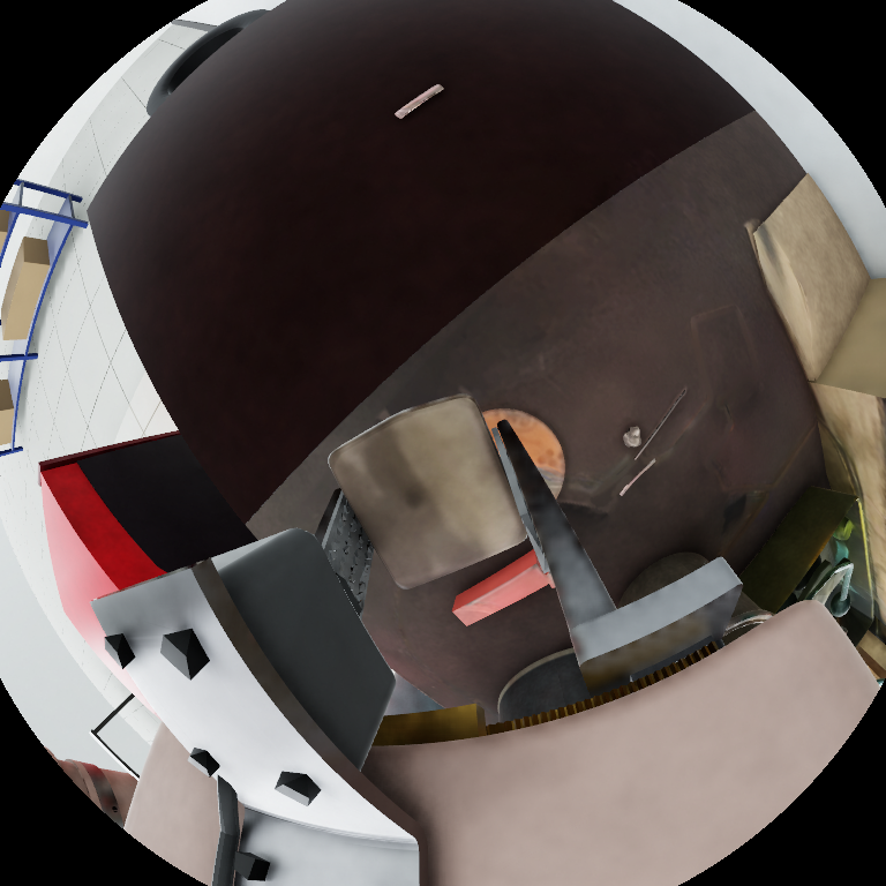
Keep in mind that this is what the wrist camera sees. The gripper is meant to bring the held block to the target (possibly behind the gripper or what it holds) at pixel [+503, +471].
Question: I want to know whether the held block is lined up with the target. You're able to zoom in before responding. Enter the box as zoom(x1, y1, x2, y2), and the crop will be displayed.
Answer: zoom(270, 290, 610, 630)
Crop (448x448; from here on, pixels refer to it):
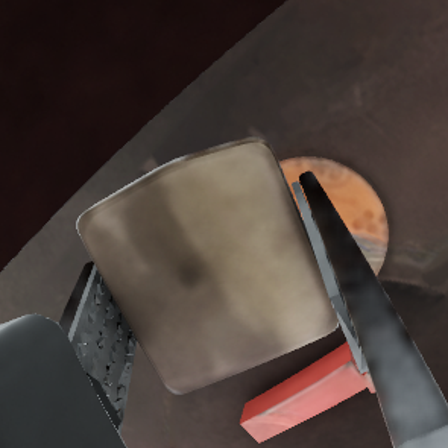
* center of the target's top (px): (307, 239)
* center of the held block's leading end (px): (212, 261)
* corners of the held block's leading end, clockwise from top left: (81, 206), (256, 119), (344, 313), (175, 377)
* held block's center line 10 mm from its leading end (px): (206, 272)
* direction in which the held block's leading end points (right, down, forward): [0.11, -0.18, 0.98]
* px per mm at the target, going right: 1.8
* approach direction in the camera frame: [0.11, -0.18, 0.98]
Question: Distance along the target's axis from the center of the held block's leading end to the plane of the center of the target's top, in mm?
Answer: Can't tell exactly at this size: roughly 95 to 121 mm. A closer look would help.
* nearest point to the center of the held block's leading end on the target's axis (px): (327, 337)
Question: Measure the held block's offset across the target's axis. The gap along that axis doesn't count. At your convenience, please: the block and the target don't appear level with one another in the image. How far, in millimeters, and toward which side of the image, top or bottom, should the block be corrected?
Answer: Toward the bottom, 24 mm
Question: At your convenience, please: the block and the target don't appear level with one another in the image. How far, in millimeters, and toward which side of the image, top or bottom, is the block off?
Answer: Toward the top, 24 mm
